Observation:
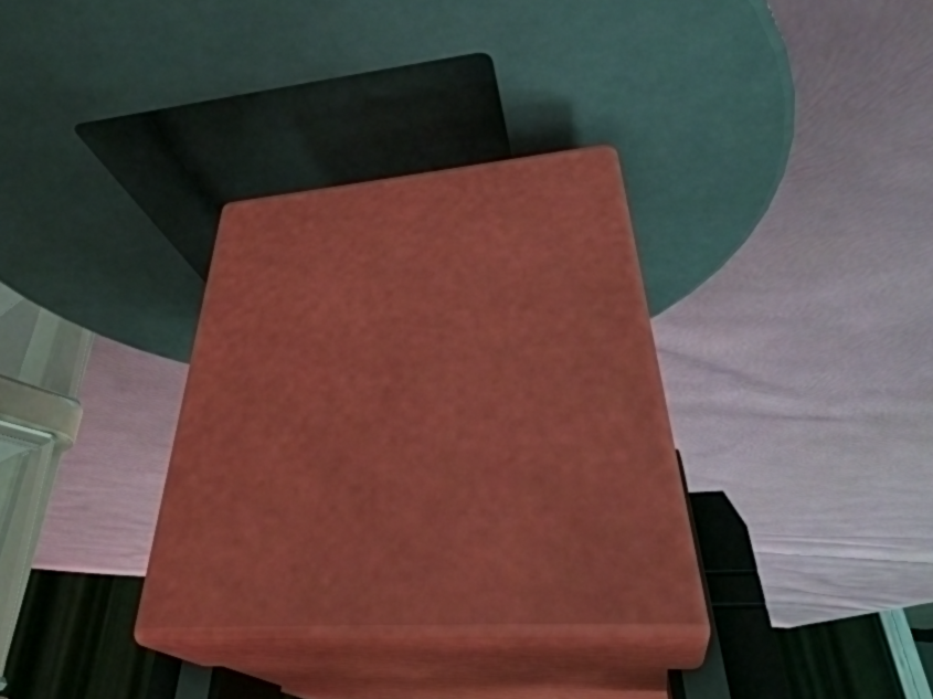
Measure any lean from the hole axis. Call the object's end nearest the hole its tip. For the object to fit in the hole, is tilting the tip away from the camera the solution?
No
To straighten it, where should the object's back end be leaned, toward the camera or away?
It should be leaned away from the camera.
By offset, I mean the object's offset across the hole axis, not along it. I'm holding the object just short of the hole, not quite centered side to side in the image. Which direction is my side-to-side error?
Rightward.
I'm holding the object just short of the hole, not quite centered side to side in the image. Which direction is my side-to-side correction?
Leftward.
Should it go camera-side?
Yes.
